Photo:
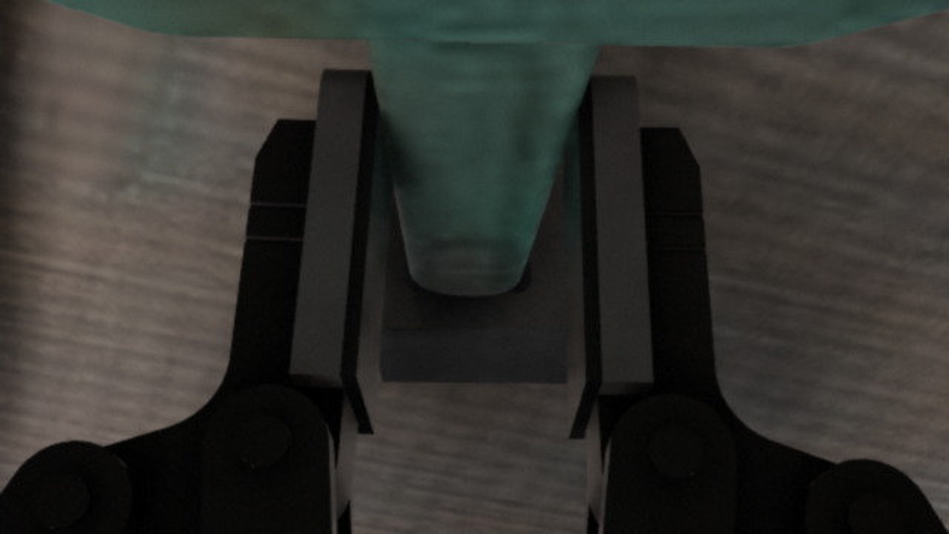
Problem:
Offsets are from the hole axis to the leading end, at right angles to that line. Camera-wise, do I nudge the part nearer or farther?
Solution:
farther
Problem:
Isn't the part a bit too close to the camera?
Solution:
Yes
